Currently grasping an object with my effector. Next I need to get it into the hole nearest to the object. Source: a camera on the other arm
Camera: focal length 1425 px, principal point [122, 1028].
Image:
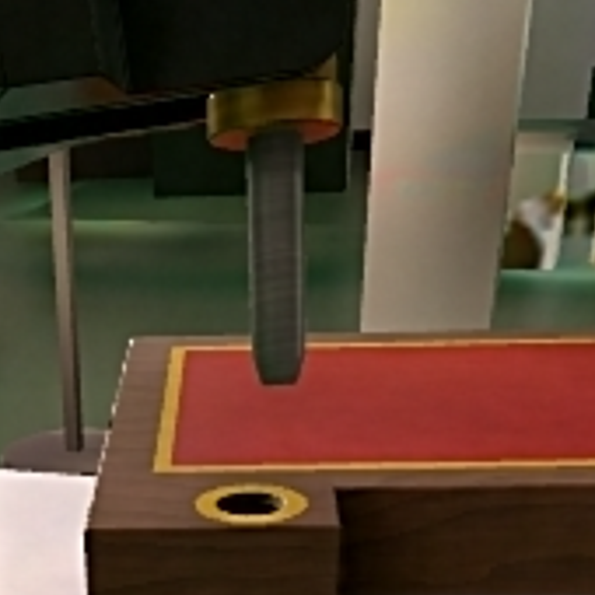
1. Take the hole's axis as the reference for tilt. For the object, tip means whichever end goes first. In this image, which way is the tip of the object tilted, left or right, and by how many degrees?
Right, 3.1 degrees
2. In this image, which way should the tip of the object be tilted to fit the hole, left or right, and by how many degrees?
Left, 3.1 degrees
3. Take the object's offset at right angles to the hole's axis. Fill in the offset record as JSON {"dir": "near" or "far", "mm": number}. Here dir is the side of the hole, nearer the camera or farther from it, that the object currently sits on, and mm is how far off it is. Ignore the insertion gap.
{"dir": "far", "mm": 1.8}
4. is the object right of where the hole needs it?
yes
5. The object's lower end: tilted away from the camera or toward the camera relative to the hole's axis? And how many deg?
toward, 16.1°
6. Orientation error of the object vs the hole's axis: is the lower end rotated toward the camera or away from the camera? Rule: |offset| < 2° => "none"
toward
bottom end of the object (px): [279, 385]
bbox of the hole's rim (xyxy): [220, 493, 282, 514]
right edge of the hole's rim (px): [282, 503]
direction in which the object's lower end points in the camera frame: [0.06, 0.92, 0.38]
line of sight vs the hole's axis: 71.5°
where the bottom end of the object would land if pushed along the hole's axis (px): [276, 498]
